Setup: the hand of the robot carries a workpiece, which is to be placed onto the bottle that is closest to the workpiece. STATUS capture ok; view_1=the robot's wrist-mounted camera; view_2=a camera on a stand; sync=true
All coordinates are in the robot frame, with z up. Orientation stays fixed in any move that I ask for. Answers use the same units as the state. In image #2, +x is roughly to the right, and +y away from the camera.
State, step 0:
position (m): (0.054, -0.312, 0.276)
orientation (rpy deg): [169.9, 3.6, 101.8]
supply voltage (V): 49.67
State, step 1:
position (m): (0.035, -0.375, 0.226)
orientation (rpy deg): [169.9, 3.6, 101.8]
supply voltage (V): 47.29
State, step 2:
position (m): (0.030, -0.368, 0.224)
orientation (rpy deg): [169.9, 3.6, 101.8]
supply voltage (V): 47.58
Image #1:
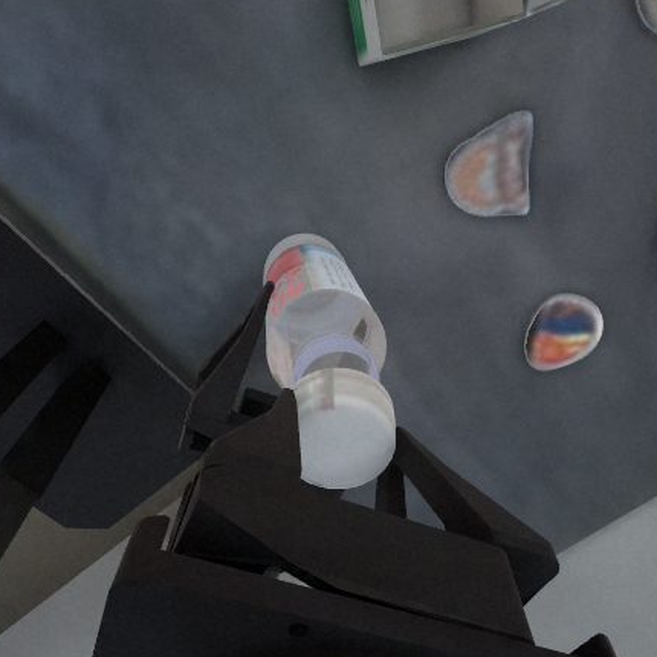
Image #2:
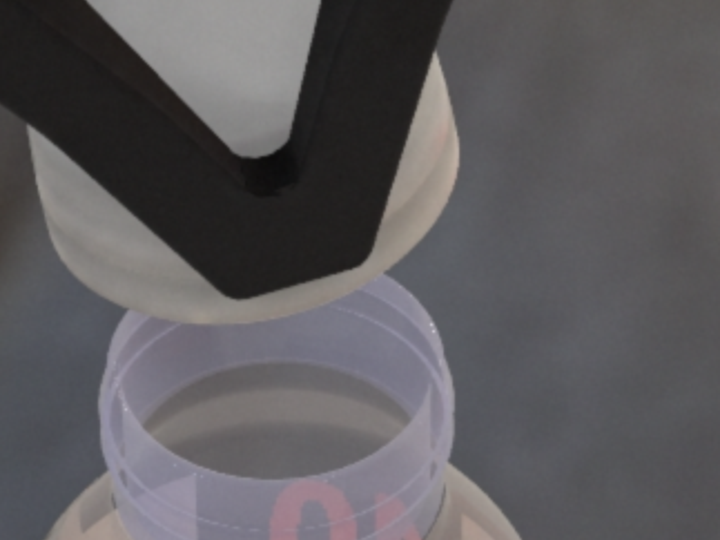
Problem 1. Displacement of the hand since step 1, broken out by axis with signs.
(-0.005, 0.007, -0.002)
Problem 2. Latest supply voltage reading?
47.58 V
